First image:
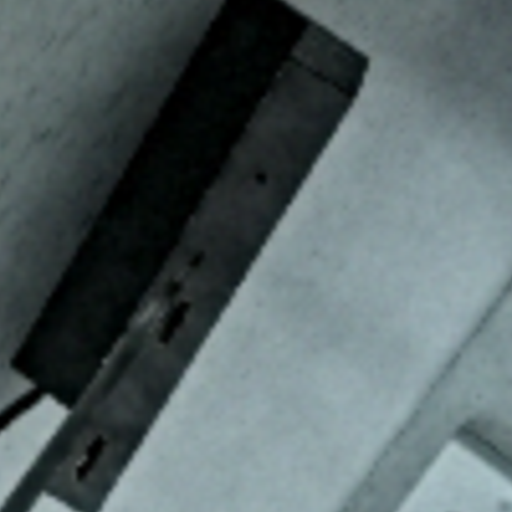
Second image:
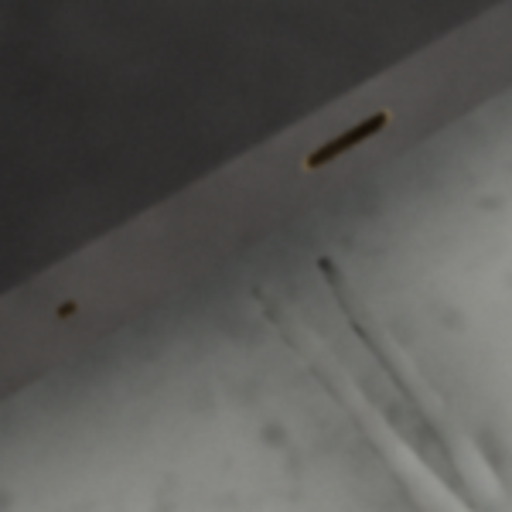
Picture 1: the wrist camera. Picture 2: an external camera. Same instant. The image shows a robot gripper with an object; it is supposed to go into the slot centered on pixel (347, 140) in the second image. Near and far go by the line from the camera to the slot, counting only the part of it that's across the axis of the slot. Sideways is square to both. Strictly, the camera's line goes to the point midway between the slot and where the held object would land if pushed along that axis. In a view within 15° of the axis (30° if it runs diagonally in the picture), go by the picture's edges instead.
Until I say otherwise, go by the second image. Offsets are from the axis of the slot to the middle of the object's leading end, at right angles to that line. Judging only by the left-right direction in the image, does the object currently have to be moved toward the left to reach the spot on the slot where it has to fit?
No
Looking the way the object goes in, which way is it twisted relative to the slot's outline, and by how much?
Clockwise, 17°
